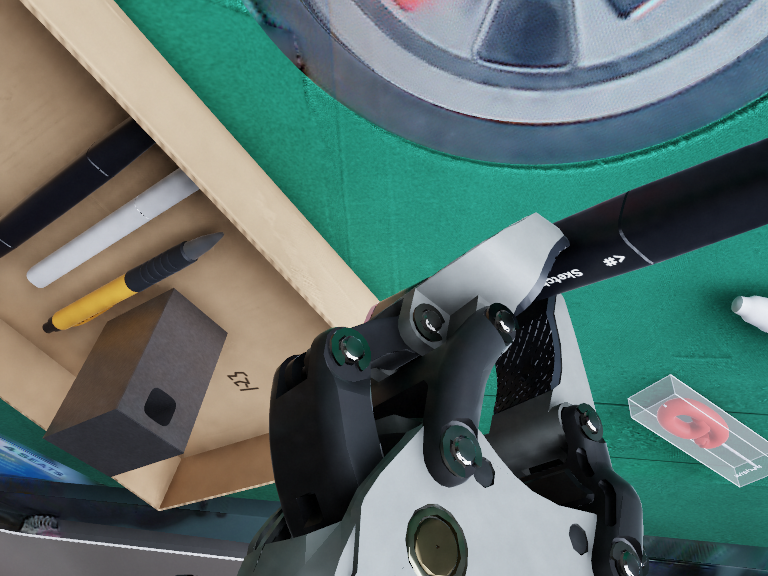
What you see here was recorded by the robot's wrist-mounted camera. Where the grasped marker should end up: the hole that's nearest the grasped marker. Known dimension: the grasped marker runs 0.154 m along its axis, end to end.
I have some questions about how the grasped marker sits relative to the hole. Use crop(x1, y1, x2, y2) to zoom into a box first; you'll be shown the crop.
crop(50, 160, 420, 530)
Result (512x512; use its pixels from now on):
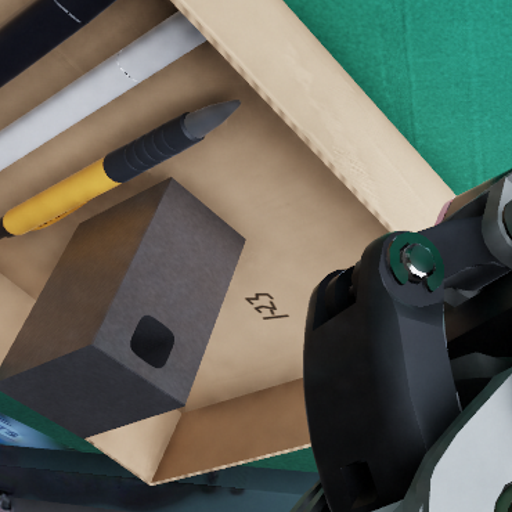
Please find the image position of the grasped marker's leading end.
(454, 227)
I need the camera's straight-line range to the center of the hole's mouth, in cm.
32.1 cm
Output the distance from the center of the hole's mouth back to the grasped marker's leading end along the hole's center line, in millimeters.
125.3 mm
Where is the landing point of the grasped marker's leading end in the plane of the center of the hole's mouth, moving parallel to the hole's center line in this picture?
(155, 341)
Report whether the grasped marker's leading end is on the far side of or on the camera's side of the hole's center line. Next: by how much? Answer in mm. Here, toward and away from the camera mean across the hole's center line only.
far side, 0.8 mm
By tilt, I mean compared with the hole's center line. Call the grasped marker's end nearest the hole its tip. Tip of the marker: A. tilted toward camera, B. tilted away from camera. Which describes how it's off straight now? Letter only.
B
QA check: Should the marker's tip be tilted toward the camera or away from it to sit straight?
The tip should be tilted 27.3° toward the camera.
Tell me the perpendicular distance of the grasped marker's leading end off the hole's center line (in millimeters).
0.8 mm
